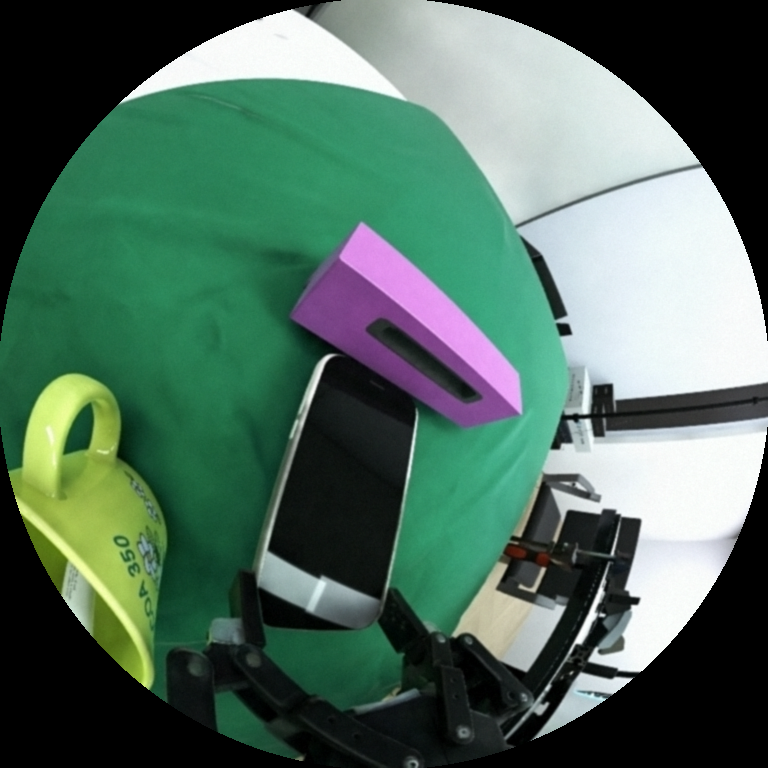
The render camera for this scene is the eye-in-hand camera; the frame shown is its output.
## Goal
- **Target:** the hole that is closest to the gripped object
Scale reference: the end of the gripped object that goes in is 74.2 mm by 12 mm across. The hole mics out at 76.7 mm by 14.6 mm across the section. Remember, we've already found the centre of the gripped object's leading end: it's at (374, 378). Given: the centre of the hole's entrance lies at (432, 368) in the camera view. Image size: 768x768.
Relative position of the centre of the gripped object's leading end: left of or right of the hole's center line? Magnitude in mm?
Left, 33.0 mm
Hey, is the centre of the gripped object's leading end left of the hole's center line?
Yes
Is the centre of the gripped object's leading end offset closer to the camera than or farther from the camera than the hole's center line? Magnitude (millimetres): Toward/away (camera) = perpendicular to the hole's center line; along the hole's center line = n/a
Farther, 17.9 mm
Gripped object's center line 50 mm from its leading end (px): (355, 454)
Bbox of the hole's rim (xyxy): [378, 327, 474, 398]
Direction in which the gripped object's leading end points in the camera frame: [0.19, -0.84, 0.52]
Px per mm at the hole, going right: 1.7
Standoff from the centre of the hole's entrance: 2.6 mm
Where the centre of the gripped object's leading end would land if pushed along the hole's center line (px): (375, 374)
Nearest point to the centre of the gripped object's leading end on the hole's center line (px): (431, 372)
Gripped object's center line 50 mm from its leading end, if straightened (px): (355, 454)
